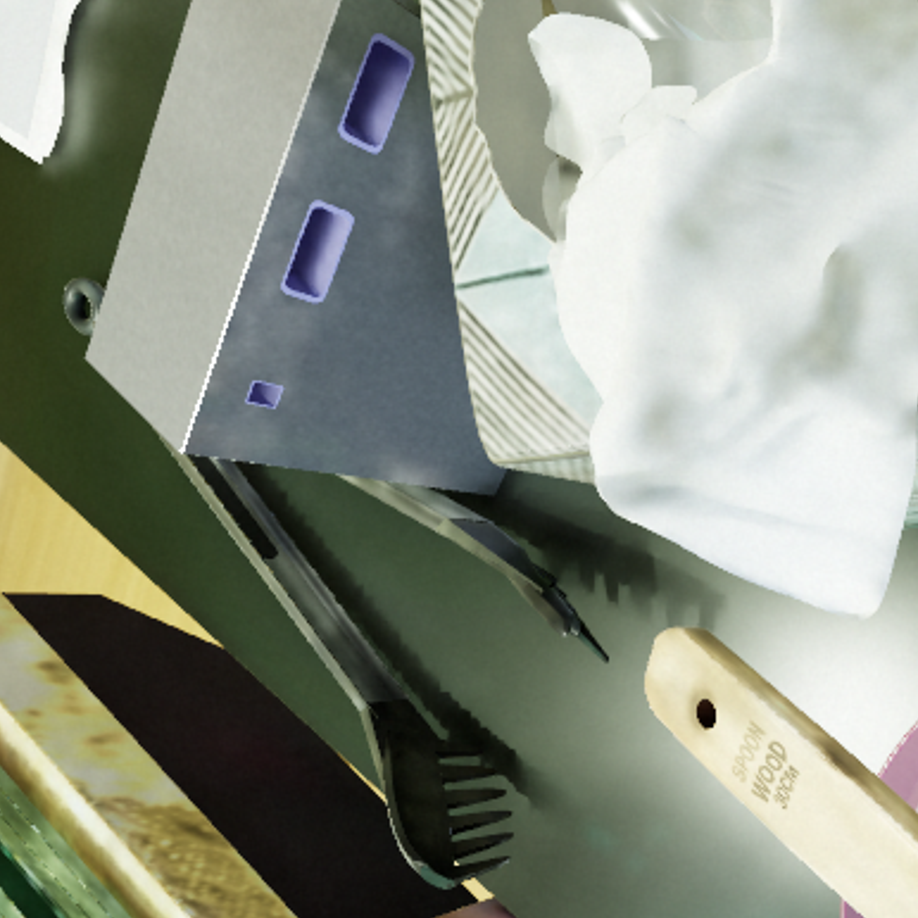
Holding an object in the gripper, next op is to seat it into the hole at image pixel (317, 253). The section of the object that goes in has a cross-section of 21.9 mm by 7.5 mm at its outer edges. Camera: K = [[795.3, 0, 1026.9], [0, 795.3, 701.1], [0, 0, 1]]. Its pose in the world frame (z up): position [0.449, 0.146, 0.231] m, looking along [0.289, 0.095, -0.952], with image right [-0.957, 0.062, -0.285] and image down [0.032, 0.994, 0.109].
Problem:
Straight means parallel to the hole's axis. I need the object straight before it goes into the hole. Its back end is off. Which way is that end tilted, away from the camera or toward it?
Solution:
Toward the camera.

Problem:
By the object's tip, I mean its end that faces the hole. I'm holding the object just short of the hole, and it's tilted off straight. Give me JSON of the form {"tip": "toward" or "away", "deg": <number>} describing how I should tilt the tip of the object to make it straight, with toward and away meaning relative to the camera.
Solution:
{"tip": "toward", "deg": 15.0}

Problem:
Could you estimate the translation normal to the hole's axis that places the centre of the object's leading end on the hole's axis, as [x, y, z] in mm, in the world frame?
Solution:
[-4.2, -4.7, -19.2]

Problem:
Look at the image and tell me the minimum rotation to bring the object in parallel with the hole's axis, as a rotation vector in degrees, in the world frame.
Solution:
[-9, -10, -8]

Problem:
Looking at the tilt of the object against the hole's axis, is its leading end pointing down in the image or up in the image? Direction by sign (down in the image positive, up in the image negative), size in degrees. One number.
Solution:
0.7

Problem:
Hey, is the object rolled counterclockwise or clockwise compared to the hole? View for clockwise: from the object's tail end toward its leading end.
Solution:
Counterclockwise

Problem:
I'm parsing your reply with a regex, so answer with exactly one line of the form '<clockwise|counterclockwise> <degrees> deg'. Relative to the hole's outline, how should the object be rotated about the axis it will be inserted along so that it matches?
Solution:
clockwise 8.8 deg

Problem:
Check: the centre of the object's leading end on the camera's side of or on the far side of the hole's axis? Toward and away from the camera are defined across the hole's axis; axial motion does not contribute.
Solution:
Camera's side

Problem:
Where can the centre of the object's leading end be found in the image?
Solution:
(662, 655)

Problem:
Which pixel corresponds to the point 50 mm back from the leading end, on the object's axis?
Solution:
(813, 794)

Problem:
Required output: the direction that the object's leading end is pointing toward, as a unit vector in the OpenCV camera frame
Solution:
[-0.74, -0.54, 0.39]

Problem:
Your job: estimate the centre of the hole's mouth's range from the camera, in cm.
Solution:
30.3 cm

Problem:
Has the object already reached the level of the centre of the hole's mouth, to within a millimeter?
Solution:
No

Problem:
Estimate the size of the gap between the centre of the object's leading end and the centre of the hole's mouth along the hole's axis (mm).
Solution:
156.8 mm

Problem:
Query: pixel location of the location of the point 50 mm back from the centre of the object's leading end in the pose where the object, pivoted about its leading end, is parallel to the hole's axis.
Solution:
(831, 812)

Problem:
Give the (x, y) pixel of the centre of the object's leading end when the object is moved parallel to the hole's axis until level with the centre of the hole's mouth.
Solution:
(217, 243)

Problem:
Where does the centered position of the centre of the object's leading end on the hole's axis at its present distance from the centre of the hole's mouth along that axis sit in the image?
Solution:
(735, 629)
